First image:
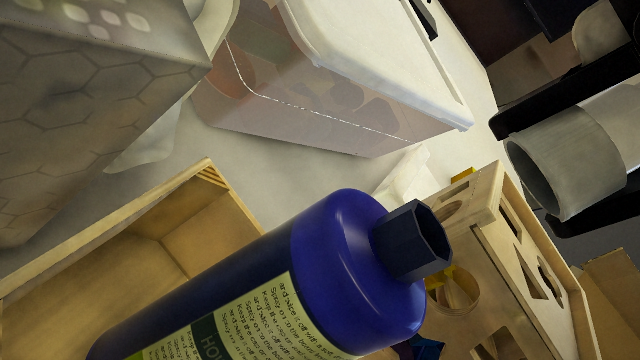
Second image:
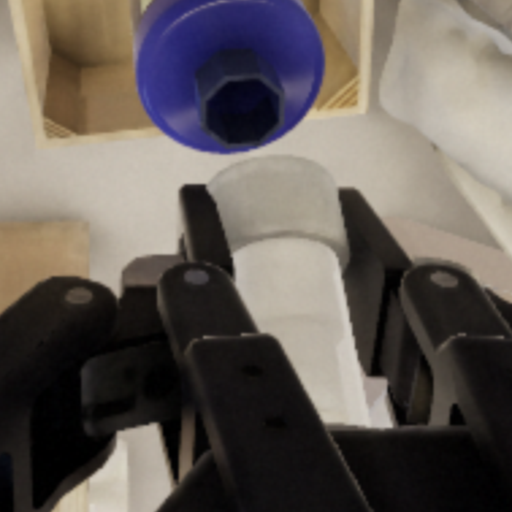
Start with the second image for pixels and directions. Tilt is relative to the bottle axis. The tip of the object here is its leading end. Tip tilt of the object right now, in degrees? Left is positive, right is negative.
-8°
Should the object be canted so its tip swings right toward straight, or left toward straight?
Left
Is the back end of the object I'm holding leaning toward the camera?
No.
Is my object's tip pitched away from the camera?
No.
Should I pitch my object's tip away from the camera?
Yes.
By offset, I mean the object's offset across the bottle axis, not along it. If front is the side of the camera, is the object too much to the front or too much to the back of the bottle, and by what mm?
Too much to the back, 2 mm.
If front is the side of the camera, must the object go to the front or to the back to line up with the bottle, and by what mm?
To the front, 2 mm.
